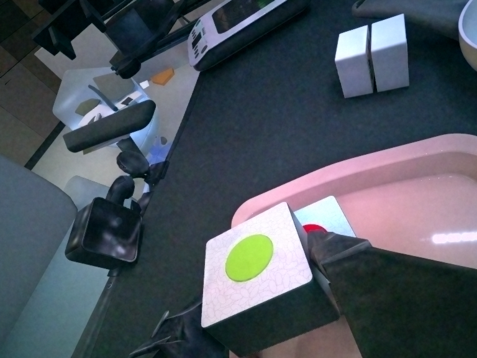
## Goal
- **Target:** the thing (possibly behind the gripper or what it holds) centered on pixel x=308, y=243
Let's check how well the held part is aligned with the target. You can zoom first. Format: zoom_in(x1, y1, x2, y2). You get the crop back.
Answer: zoom_in(150, 88, 420, 358)
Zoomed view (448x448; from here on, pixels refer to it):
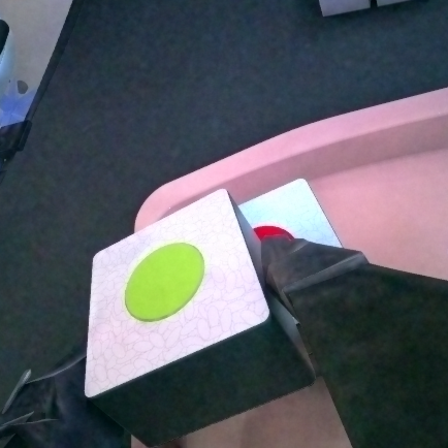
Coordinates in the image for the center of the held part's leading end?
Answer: (211, 336)
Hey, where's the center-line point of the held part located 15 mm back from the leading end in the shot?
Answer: (178, 297)
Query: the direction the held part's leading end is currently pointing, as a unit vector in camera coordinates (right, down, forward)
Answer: [0.53, 0.72, 0.45]
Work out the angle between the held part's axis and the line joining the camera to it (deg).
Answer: 41
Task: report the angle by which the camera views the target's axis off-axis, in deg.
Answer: 30
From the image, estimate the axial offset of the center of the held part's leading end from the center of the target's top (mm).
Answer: 9
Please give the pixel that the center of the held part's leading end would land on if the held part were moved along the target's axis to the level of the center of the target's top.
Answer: (226, 348)
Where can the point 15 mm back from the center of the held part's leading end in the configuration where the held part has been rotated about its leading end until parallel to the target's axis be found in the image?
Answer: (184, 312)
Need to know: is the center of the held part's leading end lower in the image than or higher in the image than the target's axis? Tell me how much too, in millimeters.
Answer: 21 mm lower
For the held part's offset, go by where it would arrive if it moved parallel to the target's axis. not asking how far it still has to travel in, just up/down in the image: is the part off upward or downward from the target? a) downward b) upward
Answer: a
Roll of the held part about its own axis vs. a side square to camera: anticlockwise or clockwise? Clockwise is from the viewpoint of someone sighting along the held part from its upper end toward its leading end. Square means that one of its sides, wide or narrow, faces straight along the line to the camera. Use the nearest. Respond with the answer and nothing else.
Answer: Clockwise
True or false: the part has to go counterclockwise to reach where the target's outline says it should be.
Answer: False.
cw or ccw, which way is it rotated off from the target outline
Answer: ccw
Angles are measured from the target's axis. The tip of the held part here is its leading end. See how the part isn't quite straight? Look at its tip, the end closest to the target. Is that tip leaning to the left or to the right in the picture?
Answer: Right
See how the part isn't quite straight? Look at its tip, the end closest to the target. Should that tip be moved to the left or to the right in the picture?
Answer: Left
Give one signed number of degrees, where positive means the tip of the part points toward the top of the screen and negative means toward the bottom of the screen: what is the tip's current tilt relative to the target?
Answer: -14
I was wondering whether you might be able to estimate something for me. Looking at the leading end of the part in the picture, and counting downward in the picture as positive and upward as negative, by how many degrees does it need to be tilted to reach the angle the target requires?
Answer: -14°
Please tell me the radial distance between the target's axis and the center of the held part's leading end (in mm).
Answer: 24
